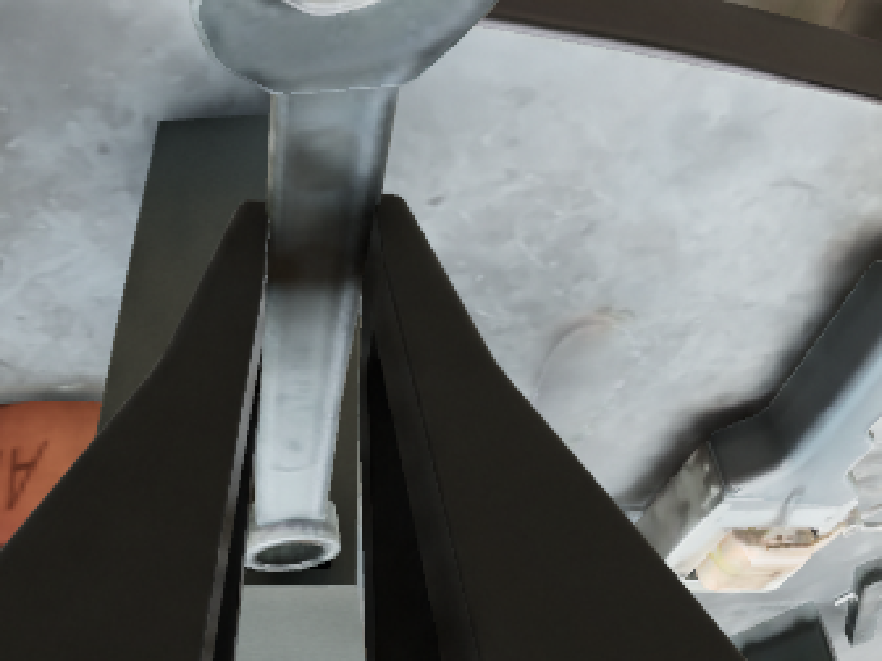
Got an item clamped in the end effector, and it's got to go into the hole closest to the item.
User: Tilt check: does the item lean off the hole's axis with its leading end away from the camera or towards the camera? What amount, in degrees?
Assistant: 11° away

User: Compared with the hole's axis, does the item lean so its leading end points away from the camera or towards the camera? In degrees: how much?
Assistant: 11° away

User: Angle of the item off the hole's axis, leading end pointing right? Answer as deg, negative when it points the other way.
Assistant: -6

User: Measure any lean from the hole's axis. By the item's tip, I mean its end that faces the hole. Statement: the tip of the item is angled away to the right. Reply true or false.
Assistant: false

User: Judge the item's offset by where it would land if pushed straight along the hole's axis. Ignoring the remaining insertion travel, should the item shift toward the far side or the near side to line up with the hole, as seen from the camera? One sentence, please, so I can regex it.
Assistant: It should shift toward the far side.

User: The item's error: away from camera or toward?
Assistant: Toward the camera.

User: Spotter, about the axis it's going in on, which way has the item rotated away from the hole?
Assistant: Counterclockwise

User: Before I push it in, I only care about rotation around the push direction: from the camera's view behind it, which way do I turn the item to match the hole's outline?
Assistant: Clockwise

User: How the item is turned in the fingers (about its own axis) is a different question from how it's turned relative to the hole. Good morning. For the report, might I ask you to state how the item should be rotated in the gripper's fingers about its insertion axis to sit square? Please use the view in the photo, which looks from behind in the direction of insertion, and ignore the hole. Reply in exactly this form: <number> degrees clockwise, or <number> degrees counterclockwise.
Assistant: 8 degrees clockwise

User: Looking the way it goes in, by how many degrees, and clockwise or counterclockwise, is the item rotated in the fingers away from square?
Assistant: It's rotated 8° counterclockwise away from square.

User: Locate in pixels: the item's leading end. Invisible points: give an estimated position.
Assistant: [286, 549]

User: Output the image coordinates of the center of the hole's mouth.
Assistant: [279, 546]

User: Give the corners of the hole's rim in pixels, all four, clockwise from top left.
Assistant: [230, 523], [332, 522], [331, 569], [226, 569]

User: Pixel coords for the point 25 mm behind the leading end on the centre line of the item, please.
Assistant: [291, 505]

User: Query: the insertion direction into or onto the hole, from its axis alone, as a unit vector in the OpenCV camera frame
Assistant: [0.08, 0.64, 0.76]

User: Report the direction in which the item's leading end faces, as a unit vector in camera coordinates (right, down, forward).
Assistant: [-0.06, 0.50, 0.86]

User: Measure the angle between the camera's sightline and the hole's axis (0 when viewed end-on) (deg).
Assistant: 29

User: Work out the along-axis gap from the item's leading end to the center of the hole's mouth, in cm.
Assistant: 0.42

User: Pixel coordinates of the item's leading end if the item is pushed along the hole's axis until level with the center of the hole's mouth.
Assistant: [288, 559]

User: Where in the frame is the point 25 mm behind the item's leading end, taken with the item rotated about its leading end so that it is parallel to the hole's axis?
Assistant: [271, 483]
